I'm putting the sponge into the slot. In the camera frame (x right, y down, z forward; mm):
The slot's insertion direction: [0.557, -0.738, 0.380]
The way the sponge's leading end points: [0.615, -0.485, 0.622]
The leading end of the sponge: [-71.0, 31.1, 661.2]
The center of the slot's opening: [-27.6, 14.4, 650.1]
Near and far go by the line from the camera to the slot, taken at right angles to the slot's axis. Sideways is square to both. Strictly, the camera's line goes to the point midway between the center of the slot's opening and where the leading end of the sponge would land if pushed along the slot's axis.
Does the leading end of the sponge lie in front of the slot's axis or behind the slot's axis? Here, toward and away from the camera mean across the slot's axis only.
behind
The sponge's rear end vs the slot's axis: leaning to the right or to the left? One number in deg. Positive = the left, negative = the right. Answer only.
12
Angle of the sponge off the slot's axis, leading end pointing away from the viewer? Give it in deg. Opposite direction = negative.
17
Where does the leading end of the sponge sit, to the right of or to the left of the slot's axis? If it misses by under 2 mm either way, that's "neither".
left
